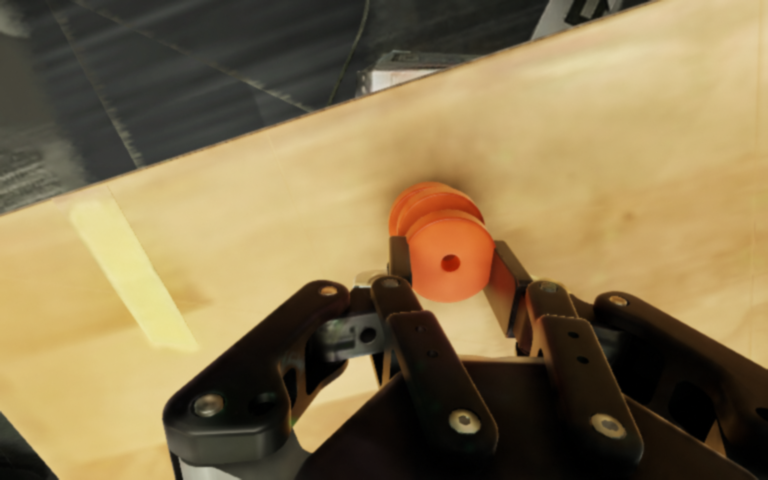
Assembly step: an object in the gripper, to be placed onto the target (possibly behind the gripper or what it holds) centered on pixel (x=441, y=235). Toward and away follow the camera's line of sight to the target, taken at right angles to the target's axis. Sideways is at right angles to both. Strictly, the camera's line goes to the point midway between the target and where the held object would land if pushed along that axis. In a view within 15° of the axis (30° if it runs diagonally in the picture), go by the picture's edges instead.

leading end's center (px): (446, 251)
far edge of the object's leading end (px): (459, 288)
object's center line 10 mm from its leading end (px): (449, 262)
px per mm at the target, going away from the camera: 2.2
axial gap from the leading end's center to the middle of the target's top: 6.5 mm
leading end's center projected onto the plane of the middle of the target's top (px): (443, 245)
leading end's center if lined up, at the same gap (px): (443, 241)
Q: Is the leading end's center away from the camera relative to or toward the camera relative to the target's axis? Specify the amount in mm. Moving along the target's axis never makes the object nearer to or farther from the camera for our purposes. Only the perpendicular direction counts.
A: away, 4.5 mm
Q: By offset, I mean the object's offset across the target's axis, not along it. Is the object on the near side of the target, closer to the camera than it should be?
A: No
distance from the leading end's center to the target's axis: 4.6 mm
